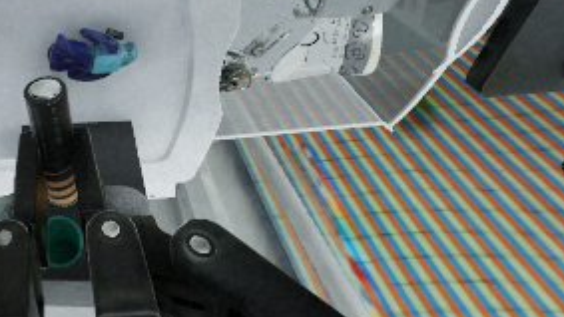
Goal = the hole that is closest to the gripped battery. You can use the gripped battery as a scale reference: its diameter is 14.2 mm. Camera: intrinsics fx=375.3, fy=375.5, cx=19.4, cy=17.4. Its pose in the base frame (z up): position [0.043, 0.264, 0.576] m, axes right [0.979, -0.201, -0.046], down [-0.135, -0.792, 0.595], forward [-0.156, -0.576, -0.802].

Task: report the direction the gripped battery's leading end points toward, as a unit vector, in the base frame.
[-0.01, -0.99, 0.14]

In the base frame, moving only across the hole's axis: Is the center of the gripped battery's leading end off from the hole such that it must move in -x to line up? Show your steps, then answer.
Move right ≈ -5.9 mm, along [0.99, -0.04, -0.15]
Move away from the camera ≈ -4.1 mm, along [-0.15, 0.01, -0.99]
x: -5.9 × 0.99 + -4.1 × -0.15 = -5.2 mm
Answer: yes

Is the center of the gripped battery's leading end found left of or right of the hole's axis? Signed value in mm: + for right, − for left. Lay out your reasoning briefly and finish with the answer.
Leading end at [64, 192], hole at [58, 240]
Gap along the axis ≈ 28.7 mm
Pushed straight in, it lands at [70, 227]
Its miss has a component of 14.0 px right
Scale that way ≈ 2.37 px/mm
Offset = 14.0 / 2.37 = 5.9 mm
Answer: +5.9

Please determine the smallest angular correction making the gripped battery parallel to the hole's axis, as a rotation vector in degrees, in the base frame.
[8, 0, -2]

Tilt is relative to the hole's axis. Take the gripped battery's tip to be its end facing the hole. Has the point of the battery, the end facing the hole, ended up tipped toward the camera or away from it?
Toward the camera

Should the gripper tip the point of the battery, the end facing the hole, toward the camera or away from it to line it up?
Away from it

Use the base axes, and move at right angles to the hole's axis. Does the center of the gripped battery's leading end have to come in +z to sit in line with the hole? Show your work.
Move right ≈ -5.9 mm, along [0.99, -0.04, -0.15]
Move away from the camera ≈ -4.1 mm, along [-0.15, 0.01, -0.99]
z: -5.9 × -0.15 + -4.1 × -0.99 = 4.9 mm
Answer: yes

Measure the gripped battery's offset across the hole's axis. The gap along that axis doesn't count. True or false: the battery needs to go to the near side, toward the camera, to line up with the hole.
True

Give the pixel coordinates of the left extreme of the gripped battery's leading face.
[47, 195]

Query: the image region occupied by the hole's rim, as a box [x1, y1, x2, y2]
[38, 219, 80, 264]
